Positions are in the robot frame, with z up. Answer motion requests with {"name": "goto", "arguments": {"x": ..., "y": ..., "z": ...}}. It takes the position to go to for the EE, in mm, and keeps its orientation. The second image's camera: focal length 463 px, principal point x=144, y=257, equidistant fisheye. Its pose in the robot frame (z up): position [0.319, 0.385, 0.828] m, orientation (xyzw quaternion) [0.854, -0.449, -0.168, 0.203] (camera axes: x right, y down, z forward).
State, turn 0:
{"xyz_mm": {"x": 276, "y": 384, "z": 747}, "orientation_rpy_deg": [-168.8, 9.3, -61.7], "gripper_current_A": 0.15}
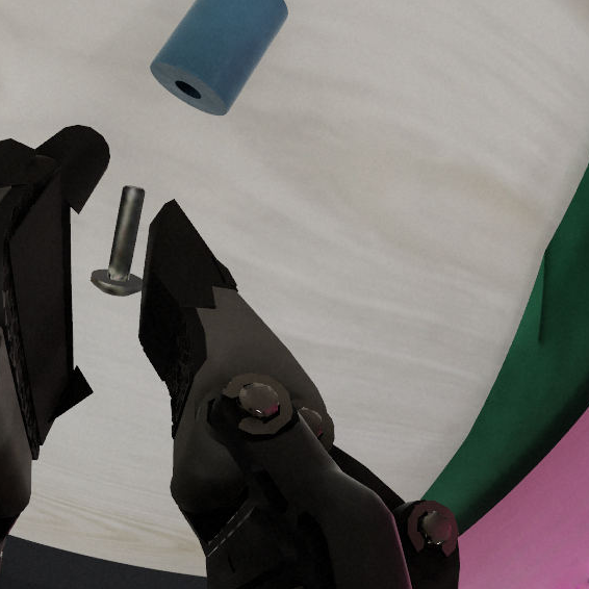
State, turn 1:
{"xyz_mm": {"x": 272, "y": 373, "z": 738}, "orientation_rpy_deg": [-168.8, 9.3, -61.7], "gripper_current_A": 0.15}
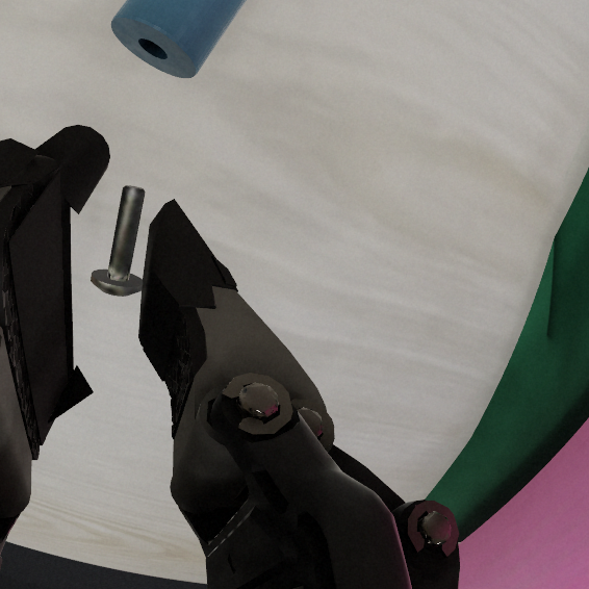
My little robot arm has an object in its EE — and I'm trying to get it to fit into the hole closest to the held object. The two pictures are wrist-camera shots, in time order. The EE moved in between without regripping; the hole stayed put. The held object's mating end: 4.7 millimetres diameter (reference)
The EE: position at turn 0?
{"x": 276, "y": 384, "z": 747}
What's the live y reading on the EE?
373 mm
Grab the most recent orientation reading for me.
[-168.8, 9.3, -61.7]
